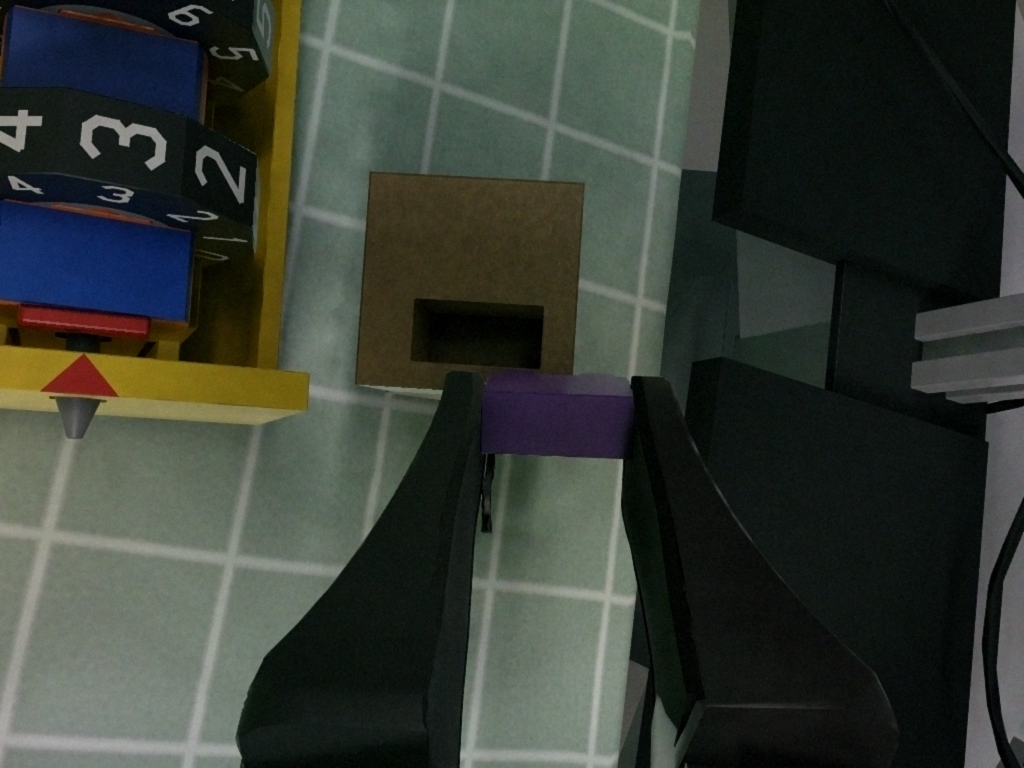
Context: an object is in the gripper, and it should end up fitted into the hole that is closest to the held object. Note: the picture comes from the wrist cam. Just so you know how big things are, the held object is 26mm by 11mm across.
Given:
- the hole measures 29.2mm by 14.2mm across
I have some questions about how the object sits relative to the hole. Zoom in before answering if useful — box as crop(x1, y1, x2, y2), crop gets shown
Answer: crop(290, 30, 840, 580)
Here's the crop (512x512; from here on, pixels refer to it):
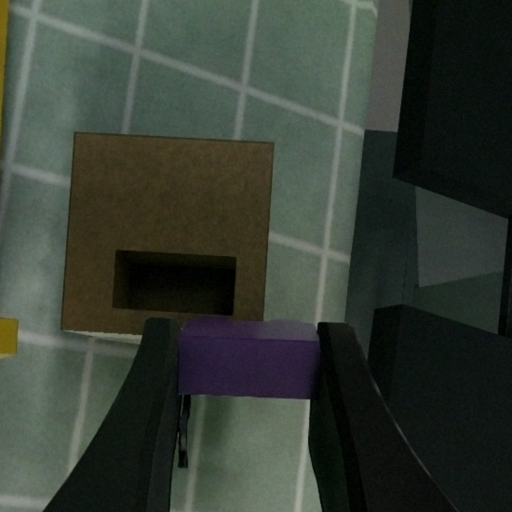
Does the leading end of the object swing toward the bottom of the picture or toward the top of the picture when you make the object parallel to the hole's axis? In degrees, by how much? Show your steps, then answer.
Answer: Leading end at (249, 325)
30 mm back along its center line: (249, 350)
If it were straight, that would be at (250, 318)
The difference has a component of 31.0 px toward the bottom of the picture
At about 4.98 px/mm, that's 31.0 / 4.98 = 6.2 mm
Its tail end leans asin(6.2 / 30) = 12° that way, so its leading end points toward the top of the picture
Answer: 12° down
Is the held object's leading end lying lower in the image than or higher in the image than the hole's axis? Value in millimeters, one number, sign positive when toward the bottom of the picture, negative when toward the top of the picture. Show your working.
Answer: Leading end at (249, 325), hole at (174, 282)
Gap along the axis ≈ 3.1 mm
Pushed straight in, it lands at (249, 326)
Its miss has a component of 43.6 px toward the bottom of the picture
Scale that way ≈ 4.17 px/mm
Offset = 43.6 / 4.17 = 10.5 mm
Answer: 10.5
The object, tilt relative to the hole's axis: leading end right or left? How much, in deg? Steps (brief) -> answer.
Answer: Leading end at (249, 325)
30 mm back along its center line: (249, 350)
If it were straight, that would be at (250, 318)
The difference has a component of 1.2 px left
At about 4.99 px/mm, that's 1.2 / 4.99 = 0.2 mm
Its tail end leans asin(0.2 / 30) = 0° that way
Answer: 0°
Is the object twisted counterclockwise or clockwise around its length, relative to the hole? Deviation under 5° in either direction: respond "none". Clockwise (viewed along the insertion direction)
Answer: none
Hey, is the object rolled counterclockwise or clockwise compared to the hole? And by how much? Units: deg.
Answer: 1° counterclockwise
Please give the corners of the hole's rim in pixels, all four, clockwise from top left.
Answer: (115, 249), (236, 256), (233, 315), (111, 308)
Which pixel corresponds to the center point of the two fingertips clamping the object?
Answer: (248, 369)
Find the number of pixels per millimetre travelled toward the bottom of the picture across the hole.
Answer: 4.2
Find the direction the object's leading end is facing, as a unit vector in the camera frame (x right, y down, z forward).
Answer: [0.05, -0.17, 0.98]
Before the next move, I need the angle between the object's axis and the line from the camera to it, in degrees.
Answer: 9
